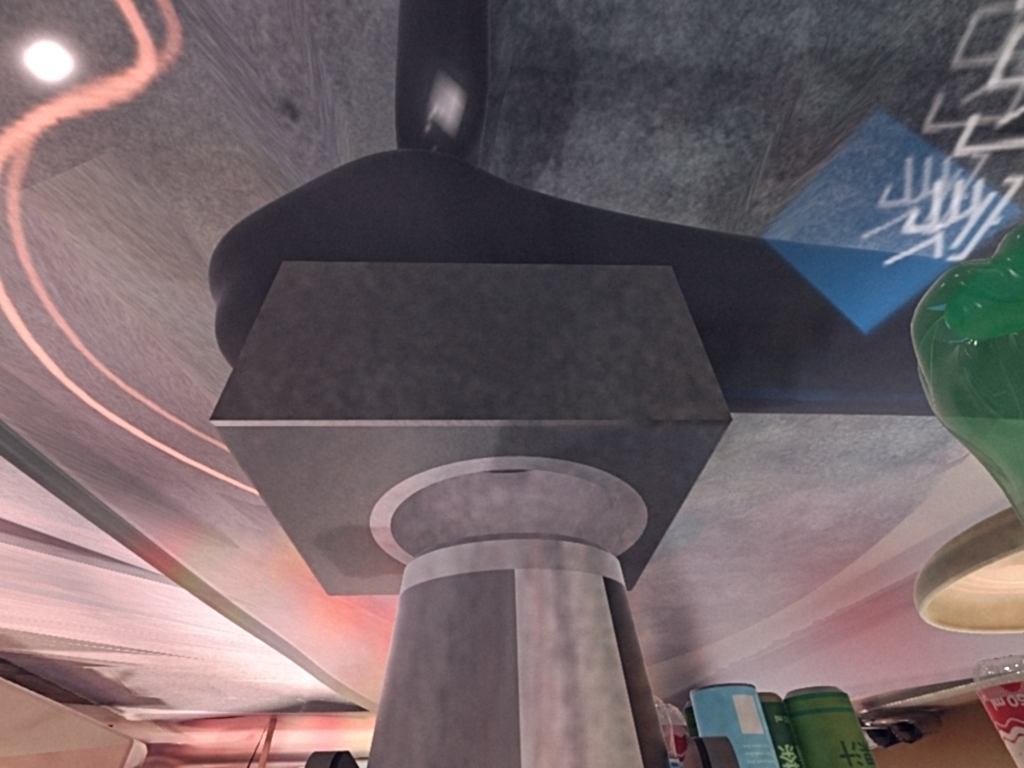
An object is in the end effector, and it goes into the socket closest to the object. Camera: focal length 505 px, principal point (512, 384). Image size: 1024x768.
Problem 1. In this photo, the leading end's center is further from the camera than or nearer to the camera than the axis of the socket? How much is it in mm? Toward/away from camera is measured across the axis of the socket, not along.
0.7 mm further

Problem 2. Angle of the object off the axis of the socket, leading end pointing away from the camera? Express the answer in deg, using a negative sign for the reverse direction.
-7
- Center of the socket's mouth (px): (509, 532)
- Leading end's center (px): (512, 565)
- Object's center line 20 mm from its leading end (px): (514, 657)
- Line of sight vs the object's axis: 75°
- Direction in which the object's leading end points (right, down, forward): [-0.03, -0.82, 0.57]
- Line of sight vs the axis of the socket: 65°
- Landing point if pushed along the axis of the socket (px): (511, 533)
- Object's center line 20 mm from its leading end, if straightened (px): (514, 655)
